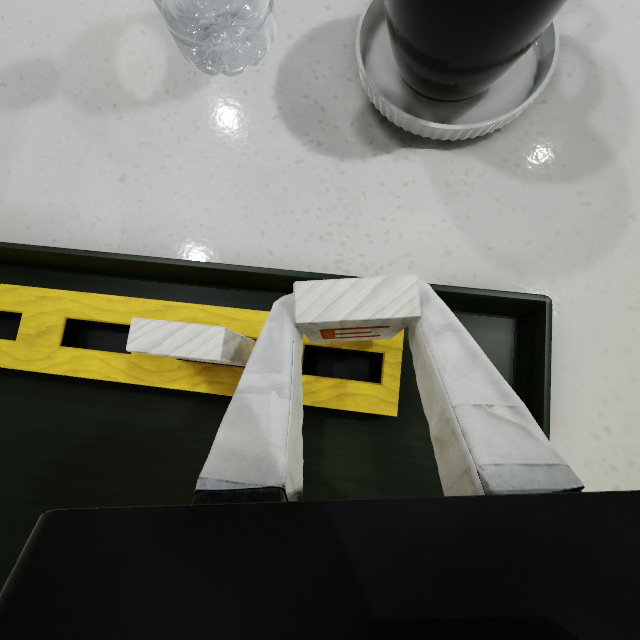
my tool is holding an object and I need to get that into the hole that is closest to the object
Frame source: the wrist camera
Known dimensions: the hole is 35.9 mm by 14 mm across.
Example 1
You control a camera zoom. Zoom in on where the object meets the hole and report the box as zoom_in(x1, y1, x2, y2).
zoom_in(280, 270, 440, 430)
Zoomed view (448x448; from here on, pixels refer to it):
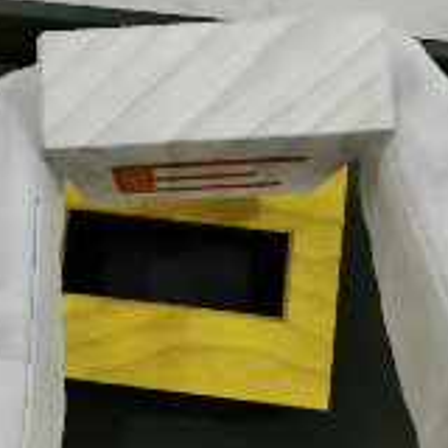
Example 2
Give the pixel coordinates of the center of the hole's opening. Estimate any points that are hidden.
[174, 262]
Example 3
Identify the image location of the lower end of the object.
[197, 159]
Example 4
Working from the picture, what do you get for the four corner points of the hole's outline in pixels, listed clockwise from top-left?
[67, 204], [292, 229], [284, 320], [56, 293]
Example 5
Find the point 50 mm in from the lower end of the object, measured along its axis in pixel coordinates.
[211, 92]
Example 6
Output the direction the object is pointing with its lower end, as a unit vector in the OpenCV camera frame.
[0.05, 0.15, 0.99]
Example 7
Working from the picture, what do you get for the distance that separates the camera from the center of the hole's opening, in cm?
16.7 cm
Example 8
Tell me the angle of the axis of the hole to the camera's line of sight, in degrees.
3°
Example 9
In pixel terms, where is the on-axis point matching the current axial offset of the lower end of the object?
[173, 257]
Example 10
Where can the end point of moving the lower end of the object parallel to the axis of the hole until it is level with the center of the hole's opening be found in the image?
[195, 170]
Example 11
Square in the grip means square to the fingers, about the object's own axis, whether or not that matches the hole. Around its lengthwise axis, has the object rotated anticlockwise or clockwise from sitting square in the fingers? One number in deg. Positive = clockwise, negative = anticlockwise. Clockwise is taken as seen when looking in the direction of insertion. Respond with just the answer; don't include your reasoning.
0
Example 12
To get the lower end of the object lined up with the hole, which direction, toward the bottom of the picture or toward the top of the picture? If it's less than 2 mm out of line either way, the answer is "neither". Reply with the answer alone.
Down
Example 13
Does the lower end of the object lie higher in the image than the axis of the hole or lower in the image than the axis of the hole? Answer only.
Higher
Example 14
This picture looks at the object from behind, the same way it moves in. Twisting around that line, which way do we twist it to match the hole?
Clockwise.
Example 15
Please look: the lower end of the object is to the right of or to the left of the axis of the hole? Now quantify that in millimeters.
Right, 3.6 mm
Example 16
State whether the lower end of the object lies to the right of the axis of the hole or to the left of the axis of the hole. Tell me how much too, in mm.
Right, 3.6 mm
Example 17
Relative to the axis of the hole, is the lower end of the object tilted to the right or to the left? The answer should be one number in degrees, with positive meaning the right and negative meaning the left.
-1
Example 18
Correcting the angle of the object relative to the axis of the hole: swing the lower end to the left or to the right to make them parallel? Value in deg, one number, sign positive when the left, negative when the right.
-1
